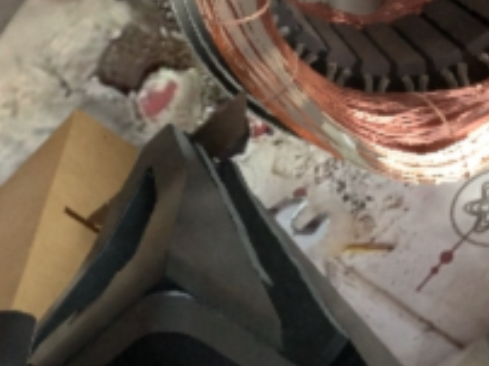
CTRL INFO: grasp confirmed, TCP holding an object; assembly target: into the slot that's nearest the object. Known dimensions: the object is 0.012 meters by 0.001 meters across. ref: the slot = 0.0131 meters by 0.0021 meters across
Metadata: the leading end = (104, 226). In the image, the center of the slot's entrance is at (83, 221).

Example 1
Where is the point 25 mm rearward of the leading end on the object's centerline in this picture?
(158, 180)
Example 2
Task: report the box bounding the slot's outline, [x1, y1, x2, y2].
[63, 206, 102, 236]
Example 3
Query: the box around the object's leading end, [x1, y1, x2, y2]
[86, 217, 122, 236]
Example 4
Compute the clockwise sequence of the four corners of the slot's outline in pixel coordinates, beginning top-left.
(65, 206), (102, 230), (100, 236), (63, 212)
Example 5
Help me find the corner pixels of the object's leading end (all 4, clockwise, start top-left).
(86, 217), (122, 232), (122, 236), (86, 220)
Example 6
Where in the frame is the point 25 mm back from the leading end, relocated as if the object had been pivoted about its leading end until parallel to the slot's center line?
(158, 180)
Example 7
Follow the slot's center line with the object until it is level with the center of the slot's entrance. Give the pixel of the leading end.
(93, 236)
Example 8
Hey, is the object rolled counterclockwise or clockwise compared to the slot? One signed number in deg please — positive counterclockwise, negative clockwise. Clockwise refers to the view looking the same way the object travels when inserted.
+11
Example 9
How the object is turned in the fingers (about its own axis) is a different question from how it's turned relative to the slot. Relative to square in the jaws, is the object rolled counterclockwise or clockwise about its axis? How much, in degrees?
counterclockwise, 10°
